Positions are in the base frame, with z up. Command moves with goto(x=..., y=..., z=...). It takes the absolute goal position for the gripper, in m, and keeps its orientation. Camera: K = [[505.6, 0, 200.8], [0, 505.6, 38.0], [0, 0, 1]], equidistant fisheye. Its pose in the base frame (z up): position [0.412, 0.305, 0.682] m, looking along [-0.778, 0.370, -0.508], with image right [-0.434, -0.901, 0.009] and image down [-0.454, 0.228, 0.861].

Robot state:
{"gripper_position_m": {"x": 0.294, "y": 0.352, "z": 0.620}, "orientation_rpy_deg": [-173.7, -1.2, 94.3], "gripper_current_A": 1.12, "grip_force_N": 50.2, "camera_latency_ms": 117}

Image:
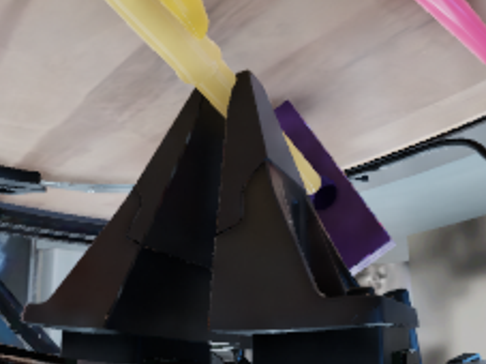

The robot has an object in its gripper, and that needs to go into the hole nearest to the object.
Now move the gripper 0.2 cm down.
goto(x=0.294, y=0.352, z=0.618)
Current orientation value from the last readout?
[-173.7, -1.2, 94.3]
